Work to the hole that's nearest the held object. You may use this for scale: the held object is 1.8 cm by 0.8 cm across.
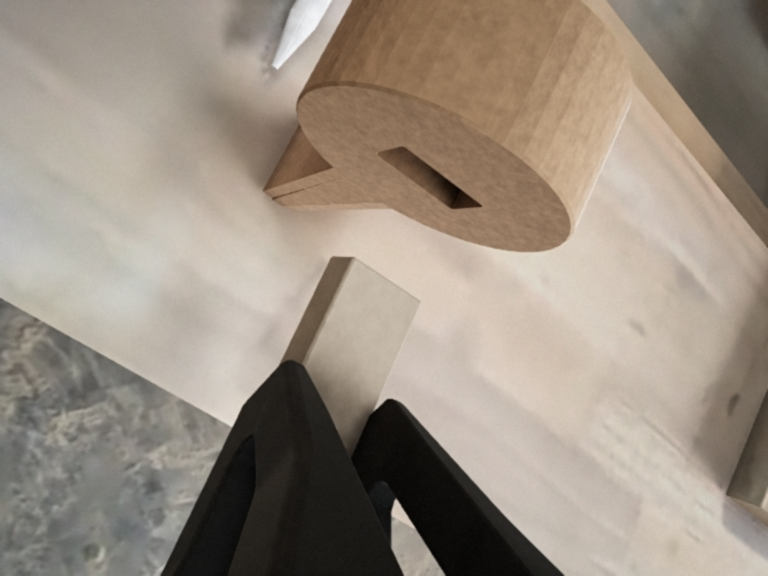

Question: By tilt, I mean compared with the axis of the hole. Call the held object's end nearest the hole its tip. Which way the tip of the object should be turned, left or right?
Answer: It should be turned to the right.

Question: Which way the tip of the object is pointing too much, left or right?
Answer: It points too much to the left.

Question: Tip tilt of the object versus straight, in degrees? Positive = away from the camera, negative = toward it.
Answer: +3°

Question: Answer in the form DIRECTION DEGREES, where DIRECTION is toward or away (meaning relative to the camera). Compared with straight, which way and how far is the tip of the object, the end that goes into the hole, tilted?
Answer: away 3
